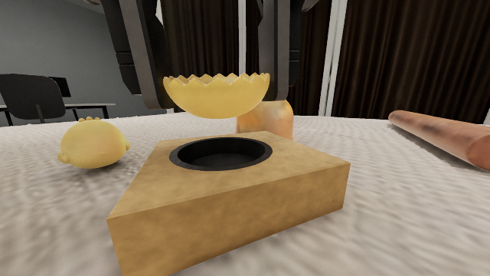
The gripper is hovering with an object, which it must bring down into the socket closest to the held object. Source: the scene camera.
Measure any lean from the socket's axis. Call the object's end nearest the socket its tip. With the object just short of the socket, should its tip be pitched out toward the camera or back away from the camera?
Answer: Out toward the camera
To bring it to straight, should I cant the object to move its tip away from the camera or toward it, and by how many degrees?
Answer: Tip toward the camera, 11°
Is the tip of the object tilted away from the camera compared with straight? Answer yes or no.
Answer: yes
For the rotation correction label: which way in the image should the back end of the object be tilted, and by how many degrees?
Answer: Right, 3°
